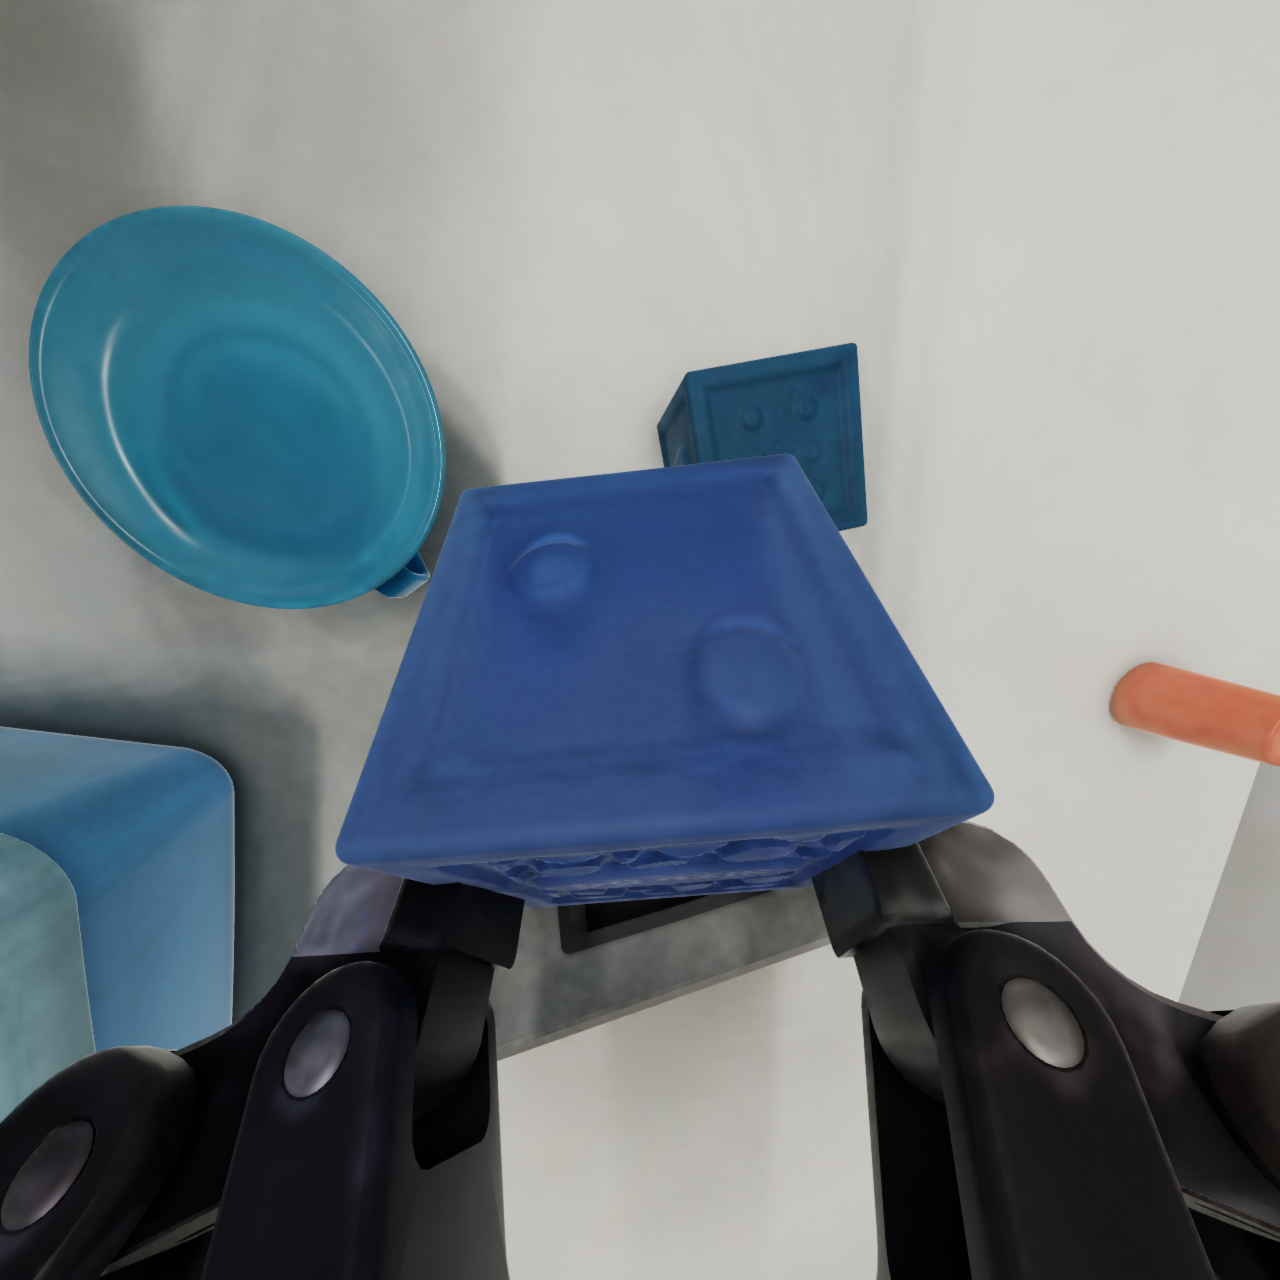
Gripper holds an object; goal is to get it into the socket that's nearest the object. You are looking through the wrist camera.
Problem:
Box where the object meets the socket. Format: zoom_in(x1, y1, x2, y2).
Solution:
zoom_in(360, 460, 1020, 1120)
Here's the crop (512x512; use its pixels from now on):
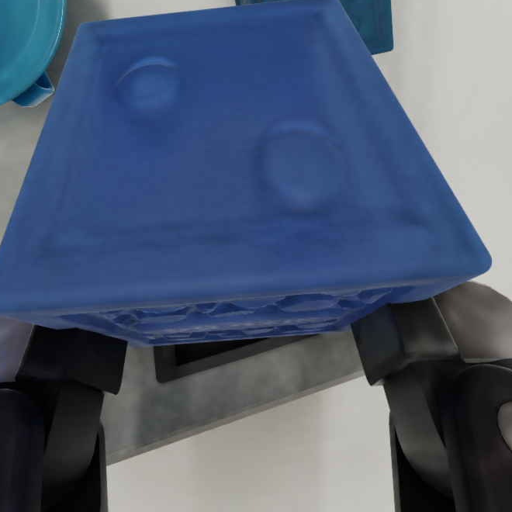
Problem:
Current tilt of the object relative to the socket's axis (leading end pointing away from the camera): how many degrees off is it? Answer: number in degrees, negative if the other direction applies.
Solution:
6.0
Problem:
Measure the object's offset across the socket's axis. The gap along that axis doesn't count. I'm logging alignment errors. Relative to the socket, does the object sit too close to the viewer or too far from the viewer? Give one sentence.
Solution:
It sits too close to the viewer.
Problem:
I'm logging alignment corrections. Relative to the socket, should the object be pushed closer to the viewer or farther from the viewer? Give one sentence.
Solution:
It should be pushed farther from the viewer.
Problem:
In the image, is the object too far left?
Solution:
No
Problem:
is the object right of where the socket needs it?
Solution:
yes
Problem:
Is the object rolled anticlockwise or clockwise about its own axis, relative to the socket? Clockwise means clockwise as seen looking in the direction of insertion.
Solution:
clockwise
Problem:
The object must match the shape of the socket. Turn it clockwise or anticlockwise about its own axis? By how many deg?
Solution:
anticlockwise, 10.9 degrees
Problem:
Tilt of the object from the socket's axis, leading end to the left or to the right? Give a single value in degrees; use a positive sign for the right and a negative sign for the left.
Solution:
-0.4
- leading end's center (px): (231, 230)
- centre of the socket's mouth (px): (228, 257)
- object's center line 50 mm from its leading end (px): (217, 112)
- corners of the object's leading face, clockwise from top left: (146, 161), (302, 145), (357, 330), (130, 351)
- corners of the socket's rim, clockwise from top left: (147, 214), (271, 179), (336, 316), (165, 372)
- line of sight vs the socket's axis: 23.1 degrees
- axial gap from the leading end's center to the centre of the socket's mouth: 0.029 m
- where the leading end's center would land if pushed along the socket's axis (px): (237, 268)
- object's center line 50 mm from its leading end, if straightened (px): (211, 92)
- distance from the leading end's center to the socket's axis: 0.005 m
